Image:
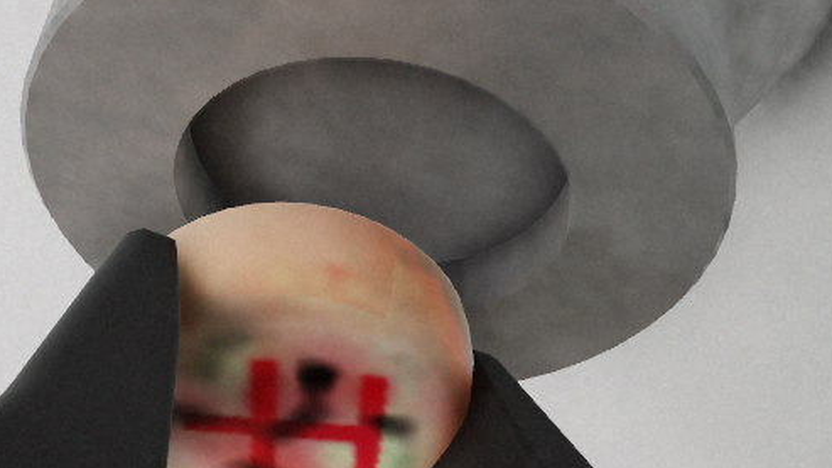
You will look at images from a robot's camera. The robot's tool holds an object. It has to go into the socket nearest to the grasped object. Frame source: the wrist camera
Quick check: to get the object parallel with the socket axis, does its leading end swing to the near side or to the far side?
Near side

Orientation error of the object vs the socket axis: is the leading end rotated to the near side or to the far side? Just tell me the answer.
Far side

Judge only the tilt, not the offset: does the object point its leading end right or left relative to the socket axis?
Left

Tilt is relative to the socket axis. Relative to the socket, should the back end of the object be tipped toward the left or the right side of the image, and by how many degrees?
Toward the left side, 3 degrees

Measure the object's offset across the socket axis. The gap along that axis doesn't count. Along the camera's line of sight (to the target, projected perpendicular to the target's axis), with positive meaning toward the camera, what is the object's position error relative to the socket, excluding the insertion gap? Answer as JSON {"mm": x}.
{"mm": -5.0}

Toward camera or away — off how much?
5.0 mm away from the camera.

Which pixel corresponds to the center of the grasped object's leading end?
(296, 322)

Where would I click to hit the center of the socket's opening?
(371, 205)

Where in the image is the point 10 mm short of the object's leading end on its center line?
(284, 423)

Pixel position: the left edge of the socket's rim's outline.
(173, 173)

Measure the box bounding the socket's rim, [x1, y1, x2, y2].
[173, 57, 572, 320]

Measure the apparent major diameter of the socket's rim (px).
400

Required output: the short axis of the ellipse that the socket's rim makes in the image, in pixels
260

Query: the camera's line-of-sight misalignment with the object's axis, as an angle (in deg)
46

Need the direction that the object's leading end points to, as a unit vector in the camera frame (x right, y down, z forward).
[0.04, -0.70, 0.71]

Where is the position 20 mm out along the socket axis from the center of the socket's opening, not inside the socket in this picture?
(339, 427)

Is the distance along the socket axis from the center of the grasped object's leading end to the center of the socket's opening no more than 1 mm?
No

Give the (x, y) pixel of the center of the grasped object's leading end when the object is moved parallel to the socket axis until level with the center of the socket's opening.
(311, 235)

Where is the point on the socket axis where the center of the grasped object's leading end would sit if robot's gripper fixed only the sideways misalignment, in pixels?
(358, 294)
